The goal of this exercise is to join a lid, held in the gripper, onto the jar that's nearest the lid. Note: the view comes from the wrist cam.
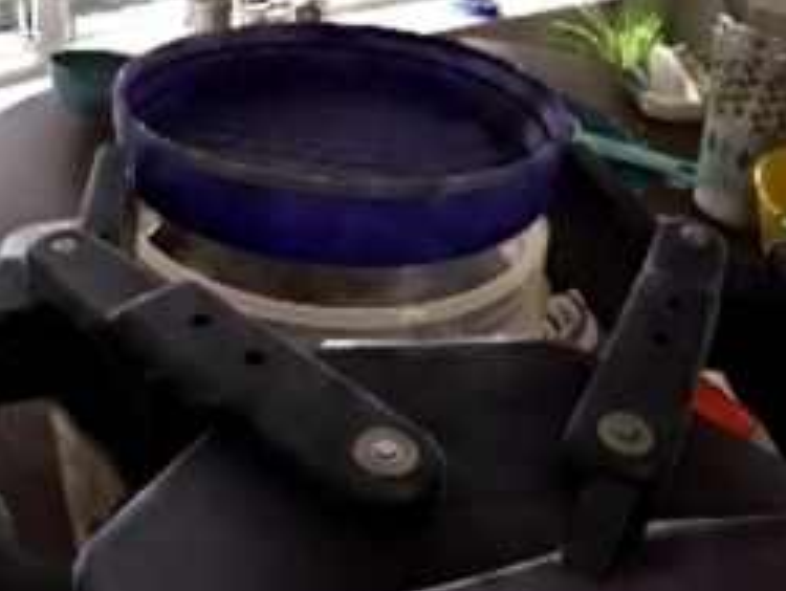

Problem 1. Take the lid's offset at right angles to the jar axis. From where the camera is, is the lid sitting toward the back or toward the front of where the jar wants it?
back

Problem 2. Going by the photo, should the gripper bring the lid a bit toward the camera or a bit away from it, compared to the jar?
A bit toward the camera, 5.3 mm.

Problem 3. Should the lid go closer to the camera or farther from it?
Closer
